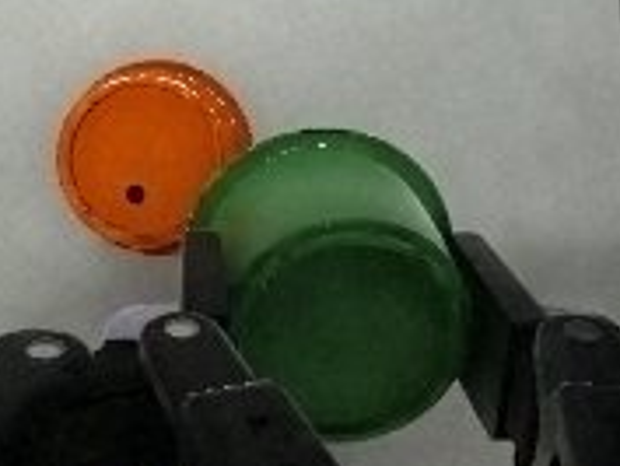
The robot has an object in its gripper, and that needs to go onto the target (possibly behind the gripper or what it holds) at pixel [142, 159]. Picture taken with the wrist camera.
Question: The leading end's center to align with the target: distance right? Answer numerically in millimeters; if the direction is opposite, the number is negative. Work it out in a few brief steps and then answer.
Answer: Leading end at (315, 255), target at (142, 159)
Gap along the axis ≈ 20.6 mm
Pushed straight on, it lands at (309, 244)
Its miss has a component of 168.2 px right
Scale that way ≈ 4.39 px/mm
Offset = 168.2 / 4.39 = 38.3 mm
Answer: -38.3
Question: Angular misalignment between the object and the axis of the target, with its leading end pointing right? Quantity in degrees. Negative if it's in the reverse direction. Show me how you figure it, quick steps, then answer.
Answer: Leading end at (315, 255)
30 mm back along its center line: (340, 325)
If it were straight, that would be at (327, 275)
The difference has a component of 15.3 px right
At about 5.82 px/mm, that's 15.3 / 5.82 = 2.6 mm
Its tail end leans asin(2.6 / 30) = 5° that way, so its leading end points left
Answer: -5
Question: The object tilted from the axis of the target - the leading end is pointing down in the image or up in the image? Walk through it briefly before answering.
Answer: Leading end at (315, 255)
30 mm back along its center line: (340, 325)
If it were straight, that would be at (327, 275)
The difference has a component of 50.8 px down in the image
At about 5.71 px/mm, that's 50.8 / 5.71 = 8.9 mm
Its tail end leans asin(8.9 / 30) = 17° that way, so its leading end points up in the image
Answer: up
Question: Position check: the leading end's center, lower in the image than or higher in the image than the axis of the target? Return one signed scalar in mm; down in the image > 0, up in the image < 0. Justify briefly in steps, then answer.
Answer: Leading end at (315, 255), target at (142, 159)
Gap along the axis ≈ 20.6 mm
Pushed straight on, it lands at (309, 244)
Its miss has a component of 84.3 px down in the image
Scale that way ≈ 4.39 px/mm
Offset = 84.3 / 4.39 = 19.2 mm
Answer: +19.2
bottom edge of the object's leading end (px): (308, 371)
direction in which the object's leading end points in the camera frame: [-0.03, -0.39, 0.92]
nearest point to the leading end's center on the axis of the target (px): (129, 161)
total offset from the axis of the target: 42.9 mm
